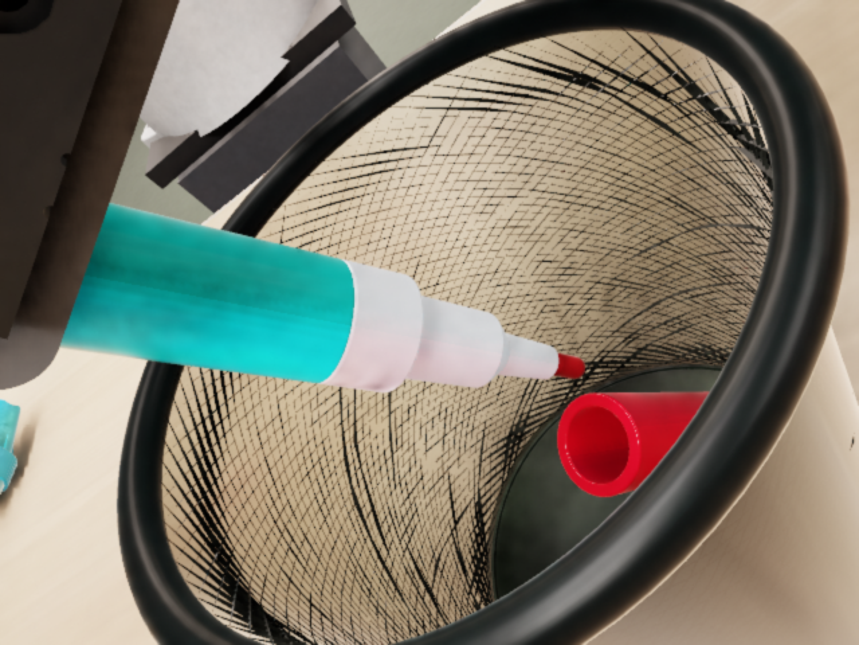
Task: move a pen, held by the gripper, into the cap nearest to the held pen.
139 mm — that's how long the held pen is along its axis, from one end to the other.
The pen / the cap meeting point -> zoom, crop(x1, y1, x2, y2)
crop(380, 180, 760, 560)
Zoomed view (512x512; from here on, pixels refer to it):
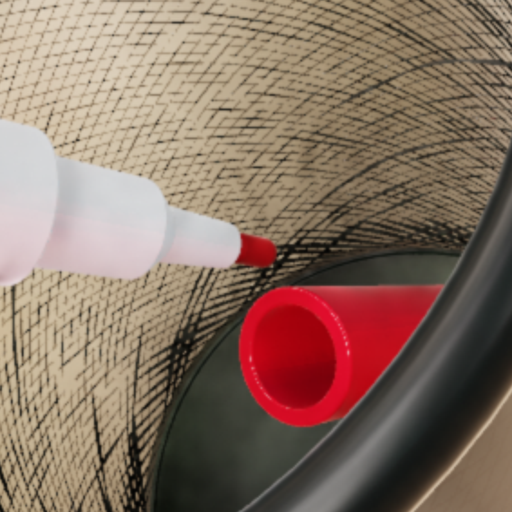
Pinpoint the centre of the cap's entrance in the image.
[290, 356]
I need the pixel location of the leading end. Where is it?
[271, 254]
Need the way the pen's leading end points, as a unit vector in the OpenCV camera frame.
[0.84, 0.17, 0.51]
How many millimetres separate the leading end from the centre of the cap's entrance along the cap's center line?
4.4 mm
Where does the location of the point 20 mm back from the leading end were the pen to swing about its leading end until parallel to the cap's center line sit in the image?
[147, 257]
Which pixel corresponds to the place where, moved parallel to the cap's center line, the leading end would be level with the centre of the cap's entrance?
[295, 253]
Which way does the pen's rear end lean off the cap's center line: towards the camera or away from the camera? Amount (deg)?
6° away
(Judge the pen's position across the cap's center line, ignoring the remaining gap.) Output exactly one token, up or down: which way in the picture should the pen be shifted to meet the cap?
down
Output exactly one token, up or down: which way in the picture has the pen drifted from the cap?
up
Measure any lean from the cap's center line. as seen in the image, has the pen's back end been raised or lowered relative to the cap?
it's been raised.
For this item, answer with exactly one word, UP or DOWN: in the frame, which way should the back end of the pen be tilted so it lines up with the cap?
DOWN
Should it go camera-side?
No.
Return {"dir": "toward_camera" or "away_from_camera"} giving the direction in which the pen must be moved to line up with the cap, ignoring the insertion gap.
{"dir": "away_from_camera"}
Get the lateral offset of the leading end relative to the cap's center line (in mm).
12.4
